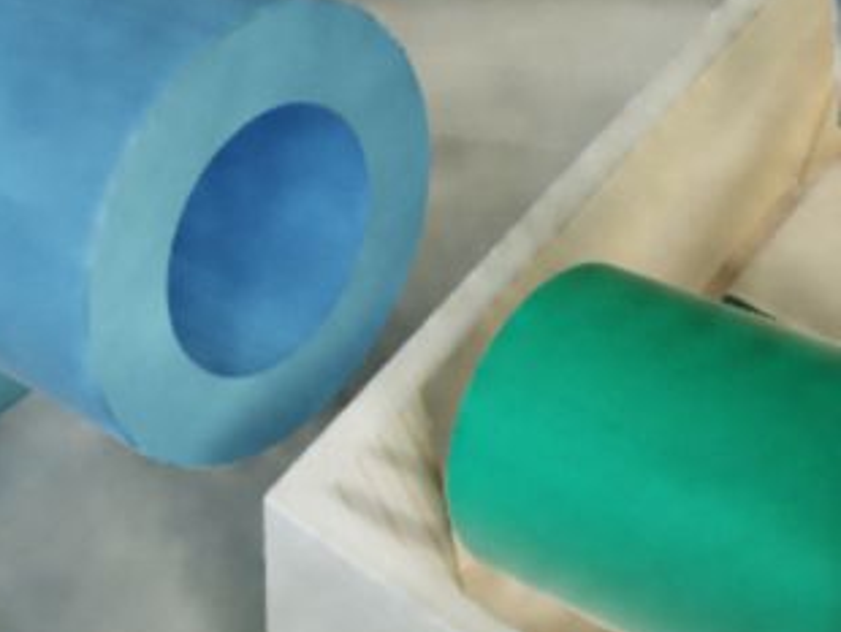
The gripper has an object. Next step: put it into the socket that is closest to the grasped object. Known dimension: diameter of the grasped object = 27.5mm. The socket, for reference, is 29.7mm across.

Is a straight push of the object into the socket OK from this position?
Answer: Not yet. Shift the object 4 mm toward the top of the picture and 5 mm away from the viewer. Then guide it straight in.
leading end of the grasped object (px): (545, 414)
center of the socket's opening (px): (272, 242)
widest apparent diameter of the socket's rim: 291 px
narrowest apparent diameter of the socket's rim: 180 px
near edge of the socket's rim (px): (185, 203)
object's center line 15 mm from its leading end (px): (708, 484)
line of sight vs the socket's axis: 52°
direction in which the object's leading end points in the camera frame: [-0.61, -0.29, 0.73]
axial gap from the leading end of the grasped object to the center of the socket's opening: 38 mm
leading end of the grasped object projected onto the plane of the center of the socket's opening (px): (224, 269)
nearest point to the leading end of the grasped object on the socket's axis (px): (595, 378)
